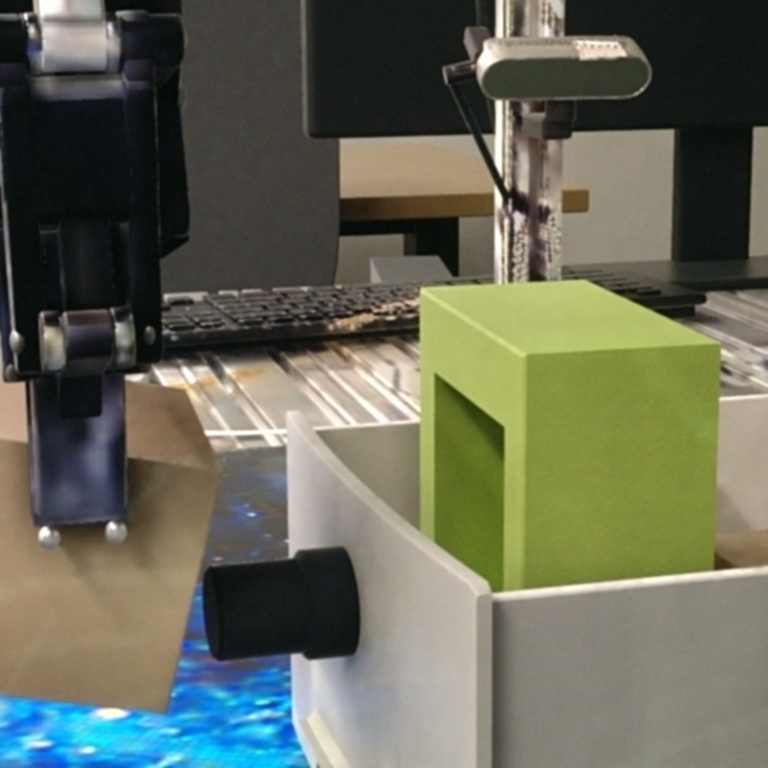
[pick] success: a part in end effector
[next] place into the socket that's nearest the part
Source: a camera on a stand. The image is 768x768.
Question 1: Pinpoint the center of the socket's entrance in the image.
(466,520)
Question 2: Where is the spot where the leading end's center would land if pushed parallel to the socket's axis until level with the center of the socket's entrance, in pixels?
(467,522)
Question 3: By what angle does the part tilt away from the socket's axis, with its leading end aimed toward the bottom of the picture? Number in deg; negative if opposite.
12
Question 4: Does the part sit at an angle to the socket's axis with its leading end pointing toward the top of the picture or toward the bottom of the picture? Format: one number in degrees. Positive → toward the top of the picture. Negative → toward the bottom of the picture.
-12
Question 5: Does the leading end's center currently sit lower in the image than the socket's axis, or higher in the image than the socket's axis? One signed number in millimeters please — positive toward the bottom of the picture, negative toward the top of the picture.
0
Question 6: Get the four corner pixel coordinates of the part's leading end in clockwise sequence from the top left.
(186,388), (224,470), (167,715), (138,607)
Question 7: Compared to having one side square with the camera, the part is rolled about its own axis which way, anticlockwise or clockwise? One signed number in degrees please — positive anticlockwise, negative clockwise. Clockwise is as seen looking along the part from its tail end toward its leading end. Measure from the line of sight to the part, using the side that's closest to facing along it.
-21
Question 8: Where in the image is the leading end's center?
(177,544)
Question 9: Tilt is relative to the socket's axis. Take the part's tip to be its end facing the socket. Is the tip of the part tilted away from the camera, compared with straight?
Yes
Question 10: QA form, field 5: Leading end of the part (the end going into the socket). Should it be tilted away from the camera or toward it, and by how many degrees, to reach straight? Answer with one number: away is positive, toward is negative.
-5°
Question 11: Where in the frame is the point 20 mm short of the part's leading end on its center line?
(93,533)
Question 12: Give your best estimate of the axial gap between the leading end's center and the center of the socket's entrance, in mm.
71
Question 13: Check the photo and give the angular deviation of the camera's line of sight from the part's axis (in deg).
78
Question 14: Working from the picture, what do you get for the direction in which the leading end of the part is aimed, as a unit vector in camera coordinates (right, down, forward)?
[0.94, 0.16, 0.30]
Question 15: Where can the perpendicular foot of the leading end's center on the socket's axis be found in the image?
(177,543)
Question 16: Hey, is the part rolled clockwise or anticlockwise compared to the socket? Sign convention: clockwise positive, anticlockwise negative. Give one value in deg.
5
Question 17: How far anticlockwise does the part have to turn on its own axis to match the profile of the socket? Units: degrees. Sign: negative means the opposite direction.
5
